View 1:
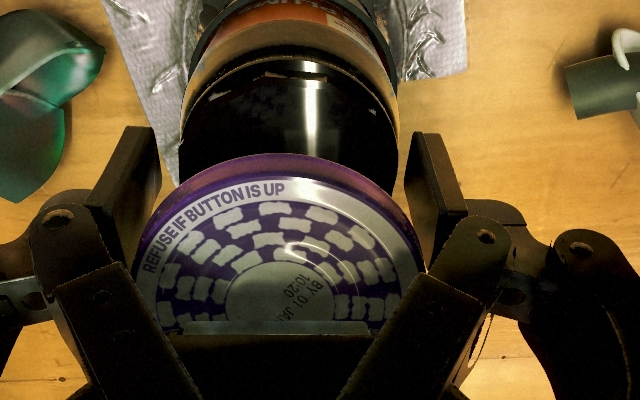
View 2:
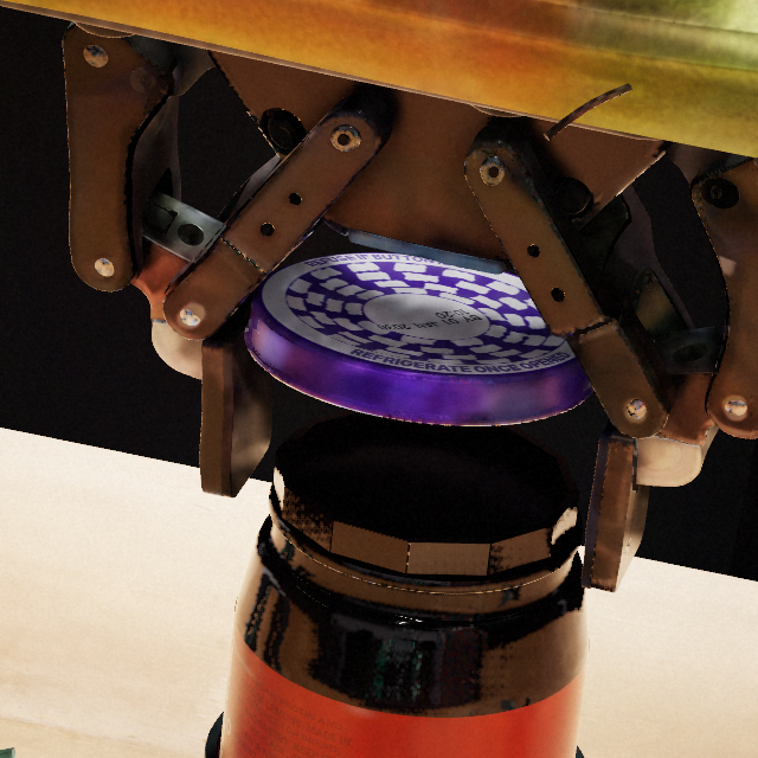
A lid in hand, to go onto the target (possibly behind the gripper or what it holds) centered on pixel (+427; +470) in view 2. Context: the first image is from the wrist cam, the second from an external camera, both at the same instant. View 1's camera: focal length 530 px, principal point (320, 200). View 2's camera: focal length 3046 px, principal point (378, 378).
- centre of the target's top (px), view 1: (287, 183)
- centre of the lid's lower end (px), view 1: (281, 286)
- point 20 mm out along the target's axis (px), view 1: (285, 222)
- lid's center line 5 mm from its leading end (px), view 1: (280, 299)
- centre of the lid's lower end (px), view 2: (421, 356)
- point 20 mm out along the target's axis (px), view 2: (438, 378)
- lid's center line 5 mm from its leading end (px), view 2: (424, 331)
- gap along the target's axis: 29.4 mm
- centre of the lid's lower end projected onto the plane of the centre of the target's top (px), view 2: (405, 494)
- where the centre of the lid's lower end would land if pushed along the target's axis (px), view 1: (284, 220)
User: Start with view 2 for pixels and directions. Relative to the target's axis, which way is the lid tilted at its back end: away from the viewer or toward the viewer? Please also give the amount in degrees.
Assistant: away, 4°
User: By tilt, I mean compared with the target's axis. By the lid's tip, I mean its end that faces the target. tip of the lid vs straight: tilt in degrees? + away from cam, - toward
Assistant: -4°
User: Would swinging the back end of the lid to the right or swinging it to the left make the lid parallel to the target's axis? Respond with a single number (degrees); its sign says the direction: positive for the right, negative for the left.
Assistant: -1
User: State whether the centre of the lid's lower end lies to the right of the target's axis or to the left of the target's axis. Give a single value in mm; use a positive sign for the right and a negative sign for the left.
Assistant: -3.7
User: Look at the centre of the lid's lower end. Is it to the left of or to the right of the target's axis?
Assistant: left
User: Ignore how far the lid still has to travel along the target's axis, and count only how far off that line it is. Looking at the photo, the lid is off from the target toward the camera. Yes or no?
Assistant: Yes
